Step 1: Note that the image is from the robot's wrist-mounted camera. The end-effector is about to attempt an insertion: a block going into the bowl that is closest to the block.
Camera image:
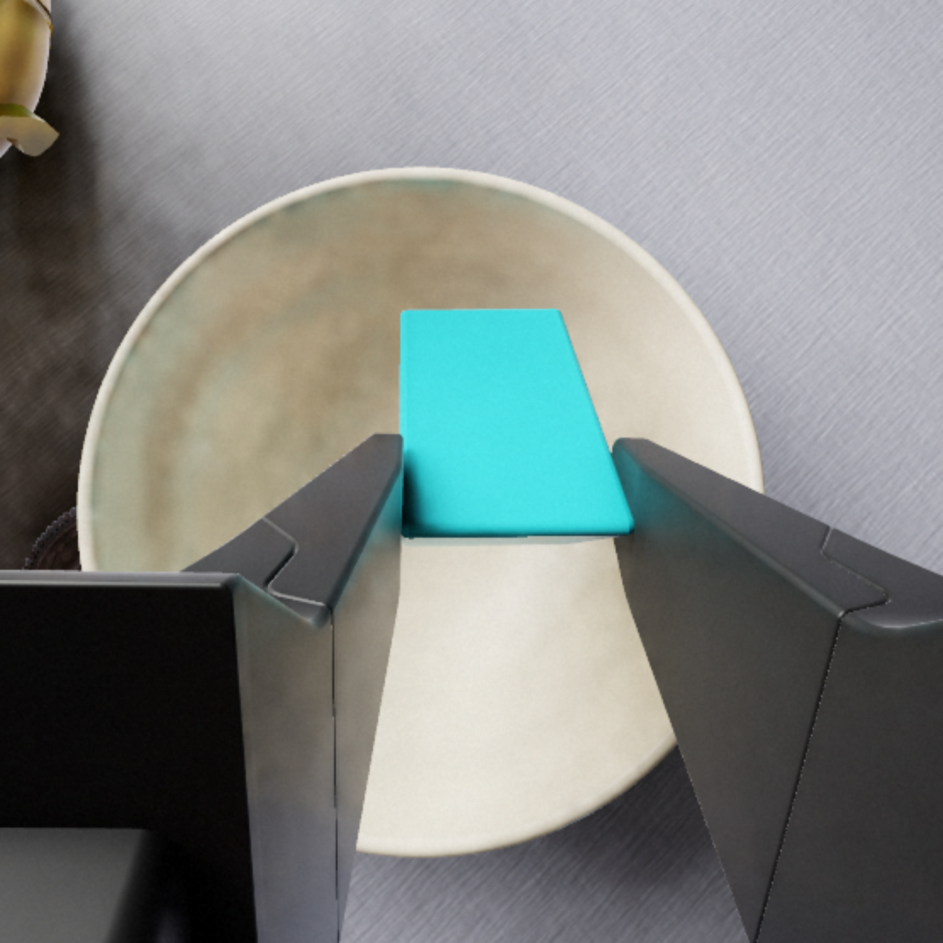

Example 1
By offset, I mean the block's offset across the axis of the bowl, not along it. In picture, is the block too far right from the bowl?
Yes
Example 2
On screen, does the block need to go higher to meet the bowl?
No
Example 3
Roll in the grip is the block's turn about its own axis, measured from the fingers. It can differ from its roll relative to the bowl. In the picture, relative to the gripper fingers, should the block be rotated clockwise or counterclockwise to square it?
It should be rotated clockwise.
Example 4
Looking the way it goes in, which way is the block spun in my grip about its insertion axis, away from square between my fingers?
Counterclockwise
